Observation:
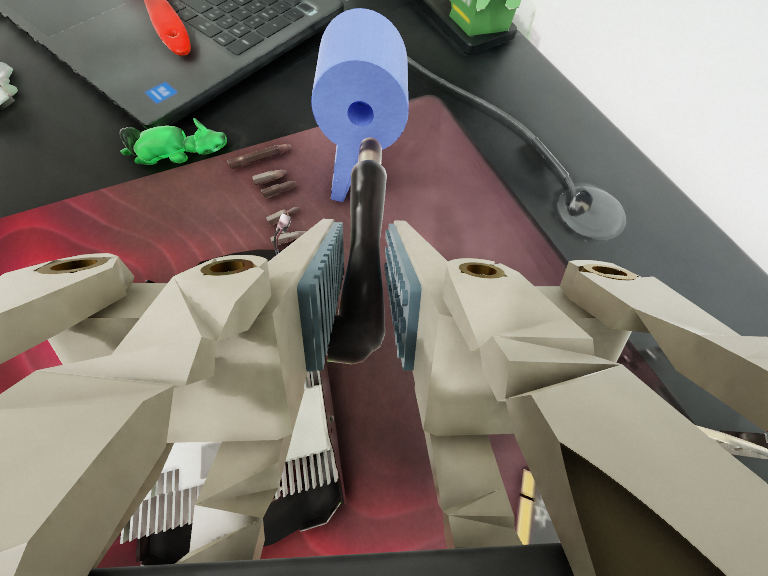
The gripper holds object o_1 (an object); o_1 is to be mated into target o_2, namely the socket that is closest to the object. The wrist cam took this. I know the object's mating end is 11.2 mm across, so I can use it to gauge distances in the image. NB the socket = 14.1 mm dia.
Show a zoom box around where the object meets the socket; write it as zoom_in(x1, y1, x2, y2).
zoom_in(280, 40, 470, 230)
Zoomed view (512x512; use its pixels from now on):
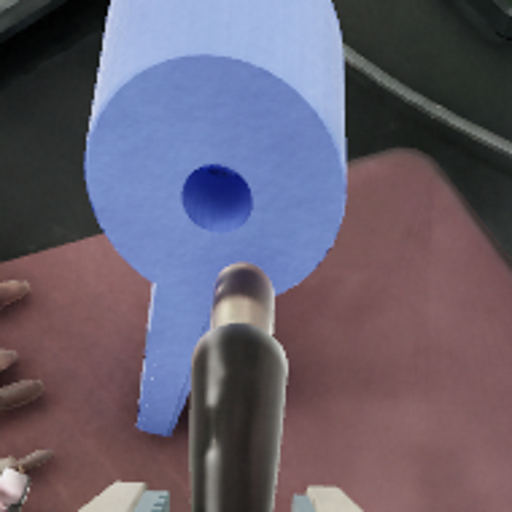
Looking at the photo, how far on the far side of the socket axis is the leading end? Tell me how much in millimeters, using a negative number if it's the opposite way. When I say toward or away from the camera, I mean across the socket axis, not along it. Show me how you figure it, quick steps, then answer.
Leading end at (244, 286), socket at (217, 200)
Gap along the axis ≈ 24.3 mm
Pushed straight in, it lands at (248, 194)
Its miss has a component of 9.5 px towards the camera
Scale that way ≈ 4.85 px/mm
Offset = 9.5 / 4.85 = 2.0 mm
Answer: -2.0
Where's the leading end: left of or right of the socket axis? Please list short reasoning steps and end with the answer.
Leading end at (244, 286), socket at (217, 200)
Gap along the axis ≈ 24.3 mm
Pushed straight in, it lands at (248, 194)
Its miss has a component of 30.5 px right
Scale that way ≈ 5.07 px/mm
Offset = 30.5 / 5.07 = 6.0 mm
Answer: right
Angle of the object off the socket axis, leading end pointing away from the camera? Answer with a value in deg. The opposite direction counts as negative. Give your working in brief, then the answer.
If it were straight, the object would be seen about 41° from end-on
It's seen about 31° from end-on
Its rear end leans 41 - 31 = 10° towards the camera, so its leading end points away from the camera
Answer: 10
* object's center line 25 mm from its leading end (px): (238, 372)
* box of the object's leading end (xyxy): [215, 257, 272, 313]
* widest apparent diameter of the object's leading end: 57 px
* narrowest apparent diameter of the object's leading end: 54 px
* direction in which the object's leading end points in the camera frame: [0.01, -0.86, 0.52]
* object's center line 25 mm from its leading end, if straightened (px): (239, 394)
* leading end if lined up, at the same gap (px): (211, 291)
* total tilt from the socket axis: 10°
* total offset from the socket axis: 6.3 mm
